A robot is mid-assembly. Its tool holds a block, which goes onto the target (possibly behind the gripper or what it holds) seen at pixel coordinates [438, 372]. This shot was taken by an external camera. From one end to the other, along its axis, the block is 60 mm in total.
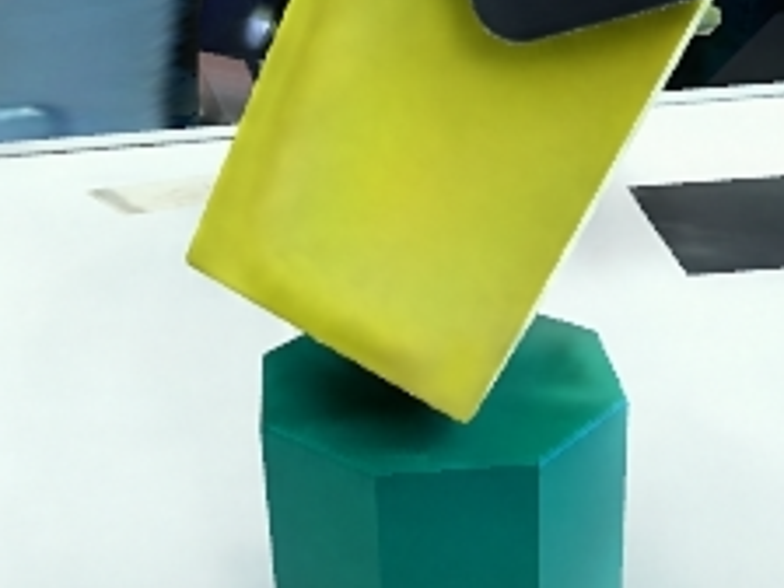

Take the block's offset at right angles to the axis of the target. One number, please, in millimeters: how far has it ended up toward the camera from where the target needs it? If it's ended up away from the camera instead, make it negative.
+3.4 mm
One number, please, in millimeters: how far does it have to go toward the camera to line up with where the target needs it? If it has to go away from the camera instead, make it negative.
-3.4 mm
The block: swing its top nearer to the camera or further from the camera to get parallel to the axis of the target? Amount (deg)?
4 deg further
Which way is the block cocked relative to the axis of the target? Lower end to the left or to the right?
left
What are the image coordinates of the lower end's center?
(373, 291)
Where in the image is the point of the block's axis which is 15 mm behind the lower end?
(436, 163)
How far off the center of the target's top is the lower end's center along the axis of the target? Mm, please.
11.2 mm
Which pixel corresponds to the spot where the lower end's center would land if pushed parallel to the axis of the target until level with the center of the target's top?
(378, 390)
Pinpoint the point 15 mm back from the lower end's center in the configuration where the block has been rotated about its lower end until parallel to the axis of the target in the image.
(366, 147)
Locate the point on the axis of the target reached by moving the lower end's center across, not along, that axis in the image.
(435, 275)
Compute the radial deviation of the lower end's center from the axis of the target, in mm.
7.1
